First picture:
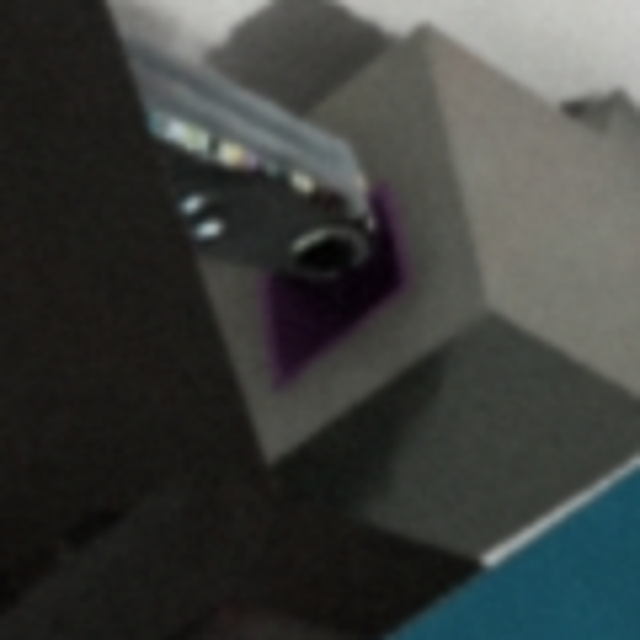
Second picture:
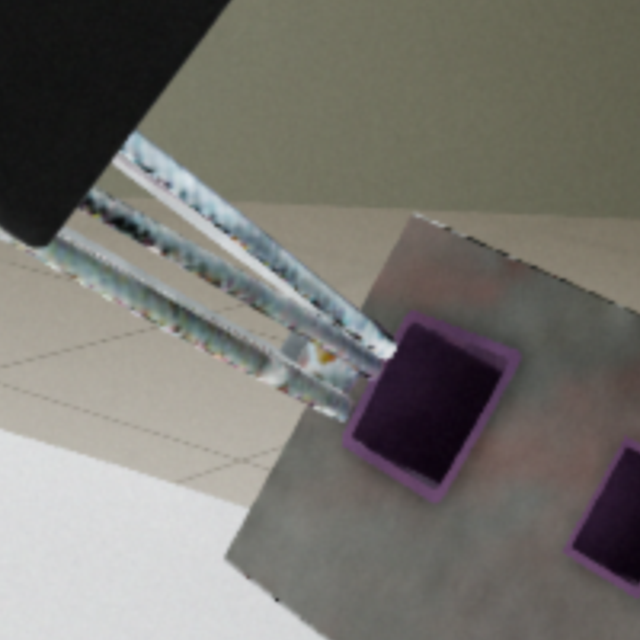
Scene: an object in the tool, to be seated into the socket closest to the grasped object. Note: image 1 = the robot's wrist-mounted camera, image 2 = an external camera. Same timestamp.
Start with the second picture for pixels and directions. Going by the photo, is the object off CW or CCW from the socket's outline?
It's off 4° CW.

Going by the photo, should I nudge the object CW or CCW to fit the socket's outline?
Nudge it 4° CCW.

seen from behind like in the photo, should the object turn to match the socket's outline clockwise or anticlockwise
anticlockwise

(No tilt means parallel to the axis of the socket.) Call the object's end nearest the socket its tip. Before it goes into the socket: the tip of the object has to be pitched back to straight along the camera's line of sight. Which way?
Toward the lens

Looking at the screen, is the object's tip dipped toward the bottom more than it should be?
Yes

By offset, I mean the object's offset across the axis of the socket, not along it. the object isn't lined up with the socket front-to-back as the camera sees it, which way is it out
back, away from the camera

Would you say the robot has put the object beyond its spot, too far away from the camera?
Yes
